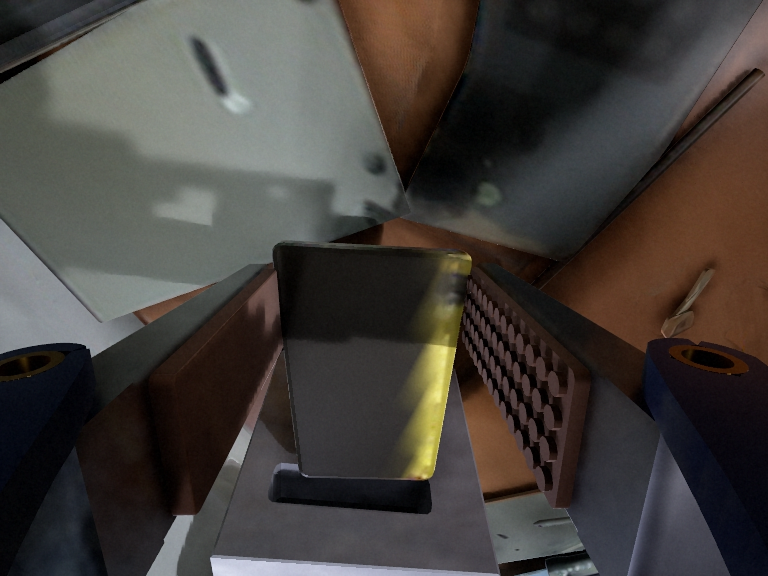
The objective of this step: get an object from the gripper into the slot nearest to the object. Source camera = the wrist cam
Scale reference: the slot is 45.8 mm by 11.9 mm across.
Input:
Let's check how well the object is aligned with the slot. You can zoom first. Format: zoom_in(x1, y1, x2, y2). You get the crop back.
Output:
zoom_in(170, 160, 540, 530)
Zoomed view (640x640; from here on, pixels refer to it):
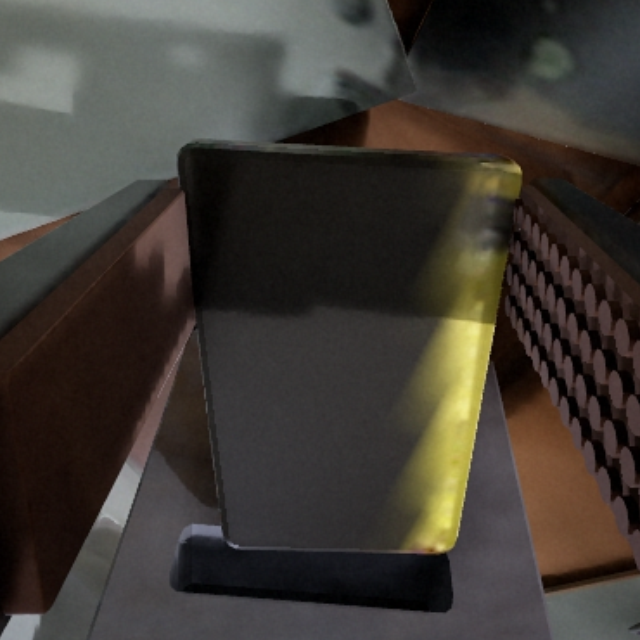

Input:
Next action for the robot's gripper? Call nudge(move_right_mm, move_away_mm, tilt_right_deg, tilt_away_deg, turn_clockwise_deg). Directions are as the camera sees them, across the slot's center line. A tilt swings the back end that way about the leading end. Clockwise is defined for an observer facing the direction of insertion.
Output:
nudge(-3.5, -3.0, 7, -14, 0)

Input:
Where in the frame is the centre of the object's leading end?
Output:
(340, 542)

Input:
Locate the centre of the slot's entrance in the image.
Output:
(314, 567)

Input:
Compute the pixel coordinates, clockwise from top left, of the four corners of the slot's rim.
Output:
(182, 523), (448, 545), (455, 614), (164, 591)

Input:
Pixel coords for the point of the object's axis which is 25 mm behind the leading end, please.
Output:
(344, 410)

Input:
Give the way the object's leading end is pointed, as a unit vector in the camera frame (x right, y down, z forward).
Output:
[-0.04, 0.96, 0.29]

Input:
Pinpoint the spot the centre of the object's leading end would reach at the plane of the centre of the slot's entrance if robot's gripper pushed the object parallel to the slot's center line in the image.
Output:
(338, 554)
